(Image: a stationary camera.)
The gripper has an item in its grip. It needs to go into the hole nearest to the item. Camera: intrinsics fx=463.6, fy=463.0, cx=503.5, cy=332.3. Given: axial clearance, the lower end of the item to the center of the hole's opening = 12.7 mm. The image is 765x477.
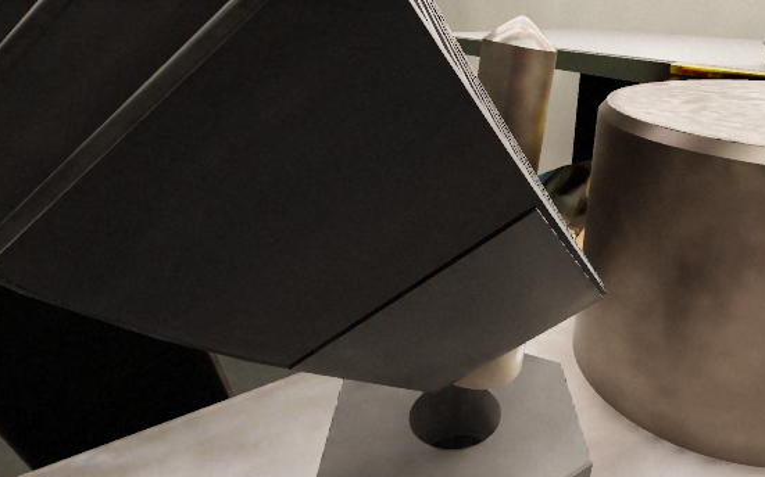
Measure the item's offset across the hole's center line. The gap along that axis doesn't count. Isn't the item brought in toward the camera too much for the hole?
Yes
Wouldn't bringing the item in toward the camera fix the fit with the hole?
No
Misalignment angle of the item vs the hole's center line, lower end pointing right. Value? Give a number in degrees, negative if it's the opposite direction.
-8
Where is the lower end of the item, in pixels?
(473,356)
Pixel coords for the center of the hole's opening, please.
(455,413)
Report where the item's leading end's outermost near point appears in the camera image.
(476,389)
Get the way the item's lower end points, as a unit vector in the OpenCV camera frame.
[-0.15, 0.82, 0.56]
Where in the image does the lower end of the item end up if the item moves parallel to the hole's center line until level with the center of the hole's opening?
(475,414)
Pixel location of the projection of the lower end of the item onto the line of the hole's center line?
(451,355)
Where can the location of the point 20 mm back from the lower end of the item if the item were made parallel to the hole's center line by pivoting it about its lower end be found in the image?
(469,236)
